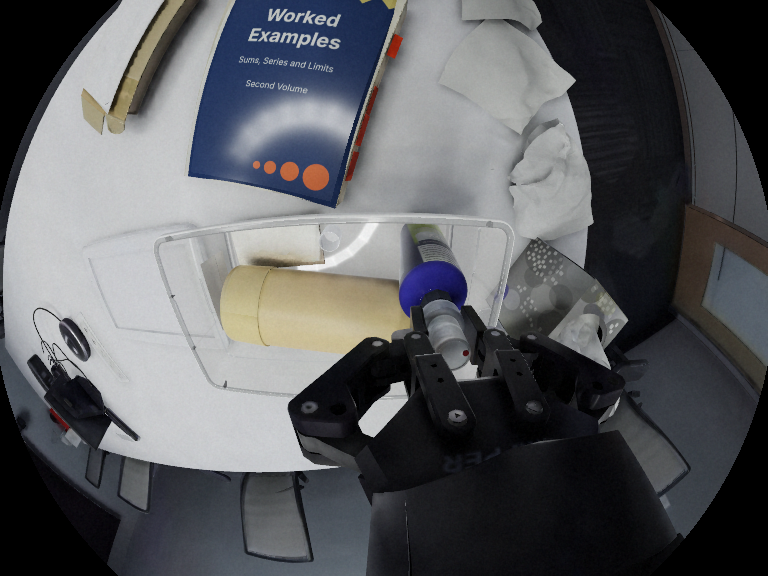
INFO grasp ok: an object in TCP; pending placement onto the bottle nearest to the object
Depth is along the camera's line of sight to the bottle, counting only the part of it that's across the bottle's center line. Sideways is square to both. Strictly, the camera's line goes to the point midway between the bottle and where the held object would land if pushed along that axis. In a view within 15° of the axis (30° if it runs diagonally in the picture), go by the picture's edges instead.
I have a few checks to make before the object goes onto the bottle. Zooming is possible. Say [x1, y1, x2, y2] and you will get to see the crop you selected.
[380, 280, 530, 430]
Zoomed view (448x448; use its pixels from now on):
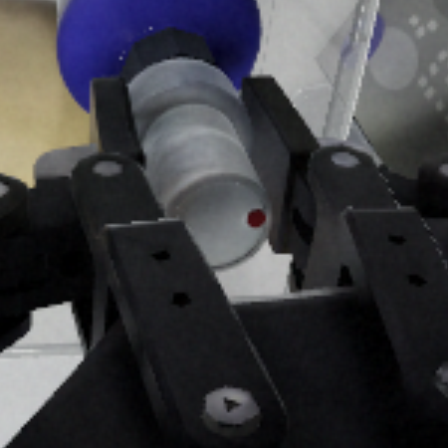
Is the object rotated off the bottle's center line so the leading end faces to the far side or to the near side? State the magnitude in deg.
Far side, 13.8°
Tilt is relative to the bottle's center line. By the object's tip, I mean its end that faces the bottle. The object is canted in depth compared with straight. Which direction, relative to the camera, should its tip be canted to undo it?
Toward the camera
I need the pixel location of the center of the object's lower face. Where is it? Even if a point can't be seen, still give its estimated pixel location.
(178, 119)
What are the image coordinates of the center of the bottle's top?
(178, 97)
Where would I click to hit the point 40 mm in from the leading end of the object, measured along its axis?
(218, 203)
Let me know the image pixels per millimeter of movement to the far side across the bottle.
3.7
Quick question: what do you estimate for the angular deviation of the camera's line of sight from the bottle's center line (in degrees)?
36.2°
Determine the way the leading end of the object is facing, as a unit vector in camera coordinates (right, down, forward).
[0.02, -0.25, 0.97]
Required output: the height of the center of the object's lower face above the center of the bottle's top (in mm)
5 mm
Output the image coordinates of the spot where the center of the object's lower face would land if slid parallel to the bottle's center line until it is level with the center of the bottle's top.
(174, 106)
